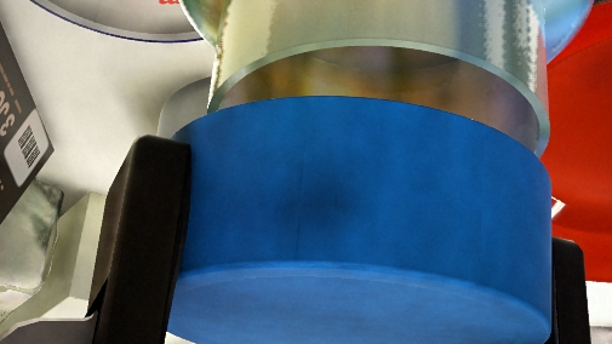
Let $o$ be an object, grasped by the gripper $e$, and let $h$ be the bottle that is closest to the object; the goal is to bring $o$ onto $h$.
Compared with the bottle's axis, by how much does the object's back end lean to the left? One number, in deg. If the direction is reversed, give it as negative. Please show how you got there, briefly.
Leading end at (355, 187)
20 mm back along its center line: (345, 313)
If it were straight, that would be at (348, 311)
The difference has a component of 3.0 px to the left
At about 6.87 px/mm, that's 3.0 / 6.87 = 0.4 mm
Its back end leans asin(0.4 / 20) = 1° that way, so its leading end points to the right
Answer: 1
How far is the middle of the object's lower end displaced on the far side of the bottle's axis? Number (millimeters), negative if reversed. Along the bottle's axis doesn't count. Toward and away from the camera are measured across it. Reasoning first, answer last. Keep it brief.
Leading end at (355, 187), bottle at (377, 138)
Gap along the axis ≈ 6.6 mm
Pushed straight on, it lands at (357, 150)
Its miss has a component of 12.7 px further from the camera
Scale that way ≈ 3.1 px/mm
Offset = 12.7 / 3.1 = 4.1 mm
Answer: 4.1
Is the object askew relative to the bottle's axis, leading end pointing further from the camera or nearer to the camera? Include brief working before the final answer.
If it were straight, the object would be seen about 64° from end-on
It's seen about 67° from end-on
Its back end leans 67 - 64 = 3° further from the camera, so its leading end points nearer to the camera
Answer: Nearer
